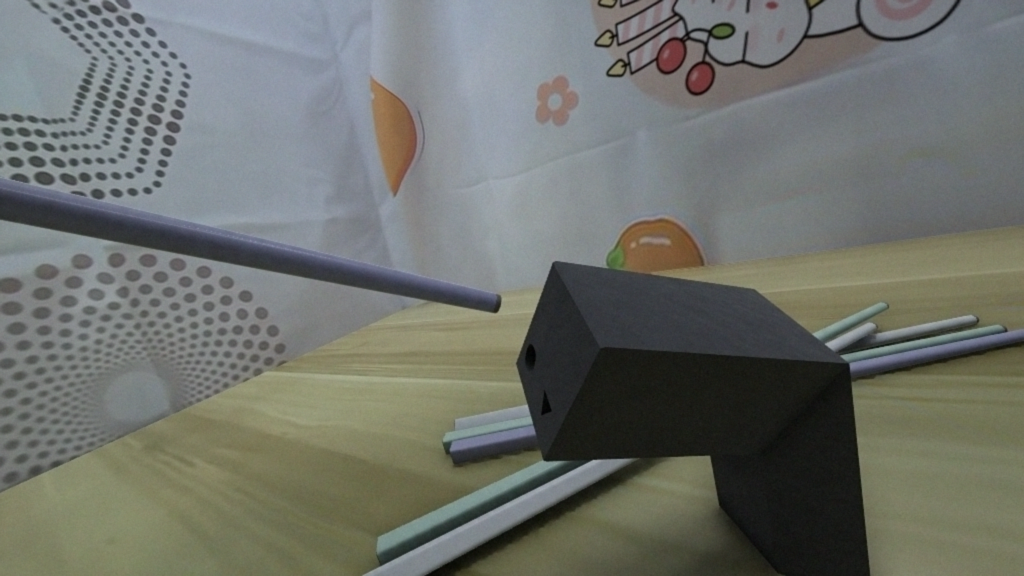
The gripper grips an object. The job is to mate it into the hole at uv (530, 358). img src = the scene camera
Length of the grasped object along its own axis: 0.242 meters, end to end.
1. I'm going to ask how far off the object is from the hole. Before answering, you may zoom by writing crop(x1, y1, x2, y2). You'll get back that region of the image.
crop(340, 130, 580, 370)
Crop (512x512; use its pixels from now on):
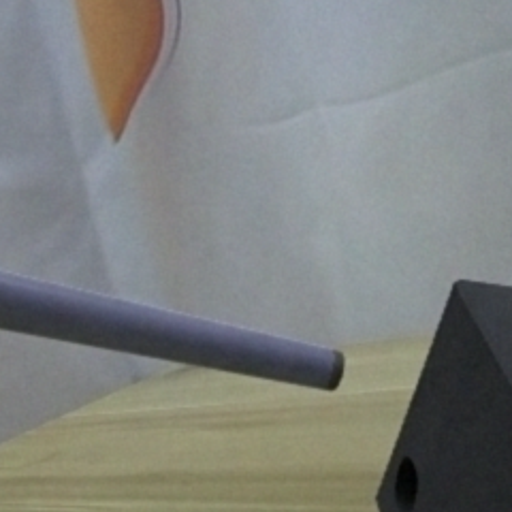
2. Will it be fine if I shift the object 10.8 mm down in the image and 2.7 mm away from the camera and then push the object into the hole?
Not yet. Tilt the object's back end 6 degrees down in the image and 2 degrees away from the camera, pivoting on its leading end. Then make that move, and slide it straight in.
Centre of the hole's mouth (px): [406, 487]
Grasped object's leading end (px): [338, 371]
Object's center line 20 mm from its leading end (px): [124, 326]
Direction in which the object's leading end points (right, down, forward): [0.92, 0.21, 0.33]
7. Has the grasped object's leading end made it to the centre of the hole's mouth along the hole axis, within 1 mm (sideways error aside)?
No
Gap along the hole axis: 8.8 mm
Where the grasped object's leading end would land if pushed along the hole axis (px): [423, 379]
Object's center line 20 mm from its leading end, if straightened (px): [120, 350]
